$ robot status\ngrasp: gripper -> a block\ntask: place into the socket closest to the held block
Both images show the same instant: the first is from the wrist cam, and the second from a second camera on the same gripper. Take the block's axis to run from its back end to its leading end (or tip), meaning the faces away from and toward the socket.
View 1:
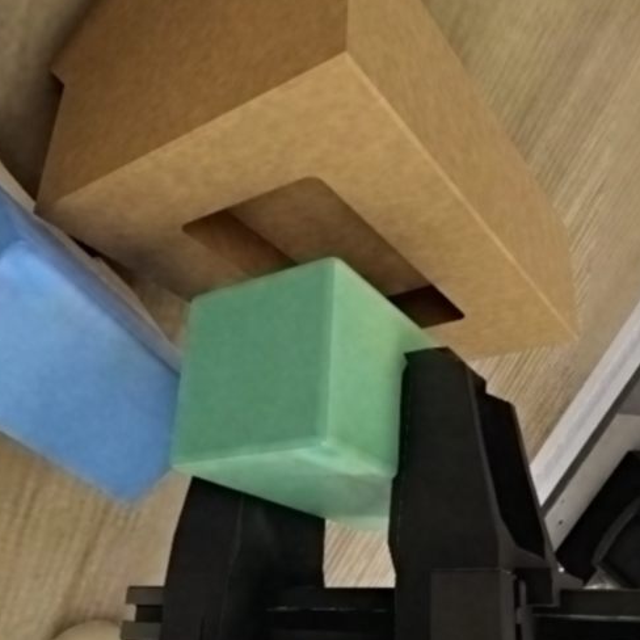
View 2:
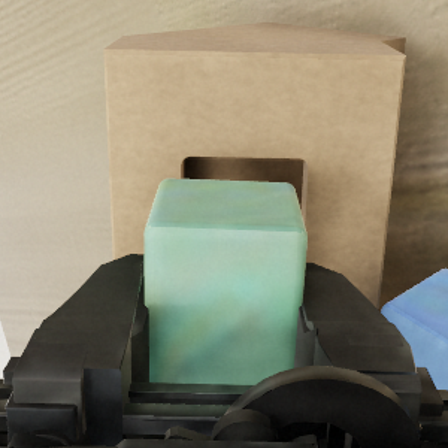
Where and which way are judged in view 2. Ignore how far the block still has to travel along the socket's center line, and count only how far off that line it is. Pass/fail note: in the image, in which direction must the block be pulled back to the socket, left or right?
Right
